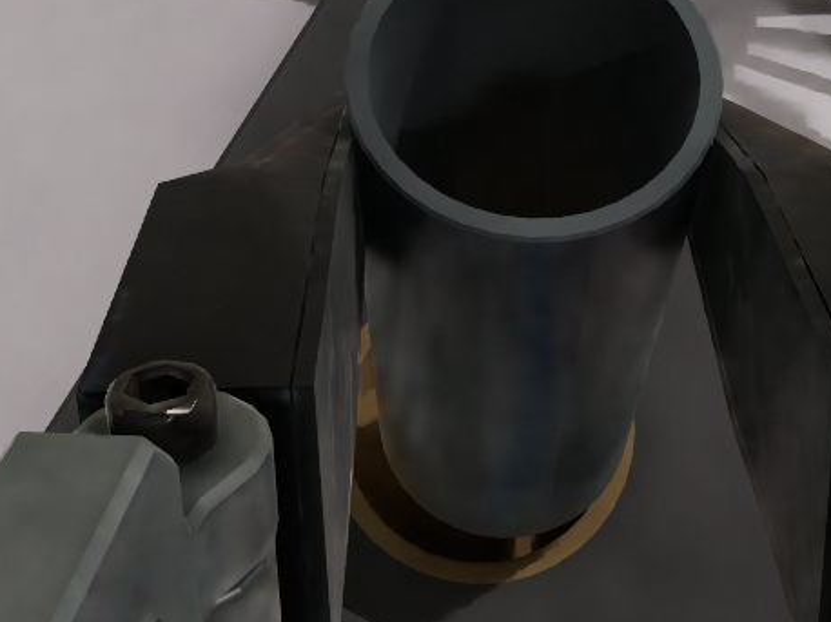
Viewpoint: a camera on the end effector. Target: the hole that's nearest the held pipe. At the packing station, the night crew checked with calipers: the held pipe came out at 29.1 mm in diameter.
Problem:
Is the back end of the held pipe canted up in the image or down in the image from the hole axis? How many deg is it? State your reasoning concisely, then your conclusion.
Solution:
Lower end at (503, 414)
50 mm back along its center line: (521, 212)
If it were straight, that would be at (525, 286)
The difference has a component of 75.8 px up in the image
At about 10.77 px/mm, that's 75.8 / 10.77 = 7.0 mm
Its back end leans asin(7.0 / 50) = 8° that way, so its lower end points down in the image
Answer: Up, 8°
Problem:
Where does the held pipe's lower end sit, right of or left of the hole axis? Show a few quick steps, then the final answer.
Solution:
Lower end at (503, 414), hole at (479, 422)
Gap along the axis ≈ 6.2 mm
Pushed straight in, it lands at (501, 426)
Its miss has a component of 21.8 px right
Scale that way ≈ 8.27 px/mm
Offset = 21.8 / 8.27 = 2.6 mm
Answer: Right
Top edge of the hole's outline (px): (479, 292)
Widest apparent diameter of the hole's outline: 272 px
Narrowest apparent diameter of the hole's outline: 268 px
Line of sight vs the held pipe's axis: 21°
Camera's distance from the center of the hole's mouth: 18.8 cm
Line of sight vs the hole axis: 12°
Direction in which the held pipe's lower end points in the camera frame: [-0.02, 0.53, 0.85]
